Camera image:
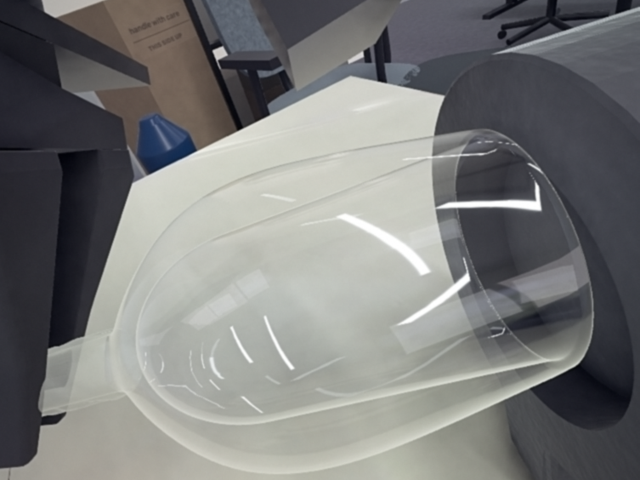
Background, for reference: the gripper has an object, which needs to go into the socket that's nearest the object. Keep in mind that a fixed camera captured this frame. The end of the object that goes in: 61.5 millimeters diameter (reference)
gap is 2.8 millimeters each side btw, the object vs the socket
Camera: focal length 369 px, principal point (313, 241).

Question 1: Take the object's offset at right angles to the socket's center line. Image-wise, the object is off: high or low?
High

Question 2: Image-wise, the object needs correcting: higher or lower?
Lower

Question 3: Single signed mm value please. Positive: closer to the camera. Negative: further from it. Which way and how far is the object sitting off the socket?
4.6

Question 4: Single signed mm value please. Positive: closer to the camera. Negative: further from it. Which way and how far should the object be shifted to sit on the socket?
-4.6
